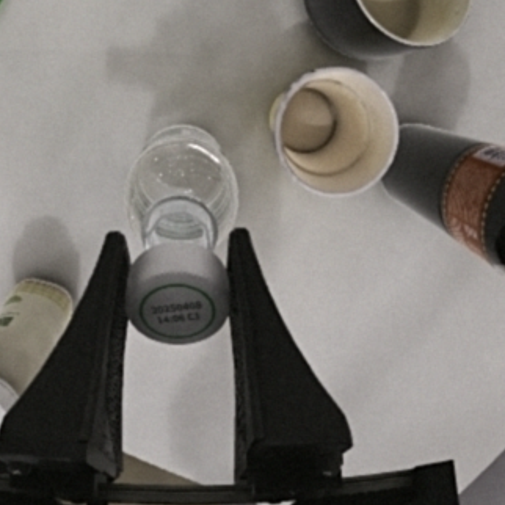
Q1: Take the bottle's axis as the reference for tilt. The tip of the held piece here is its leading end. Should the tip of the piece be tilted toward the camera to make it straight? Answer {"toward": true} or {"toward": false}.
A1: {"toward": false}
